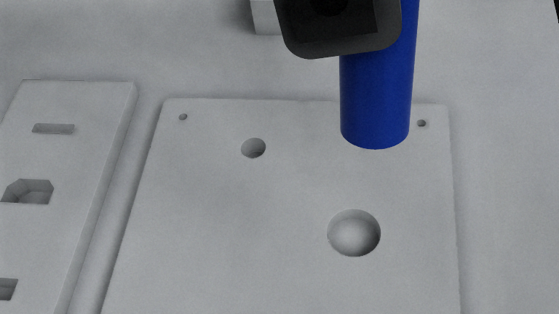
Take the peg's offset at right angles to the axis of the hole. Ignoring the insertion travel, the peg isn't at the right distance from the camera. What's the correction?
Move it farther from the camera.
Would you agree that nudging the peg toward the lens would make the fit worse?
Yes
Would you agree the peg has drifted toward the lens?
Yes
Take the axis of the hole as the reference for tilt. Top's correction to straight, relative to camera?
15° toward the camera.
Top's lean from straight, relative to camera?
15° away from the camera.
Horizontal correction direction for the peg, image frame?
left
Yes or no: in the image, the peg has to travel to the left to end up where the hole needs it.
Yes
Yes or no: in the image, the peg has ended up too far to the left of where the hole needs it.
No
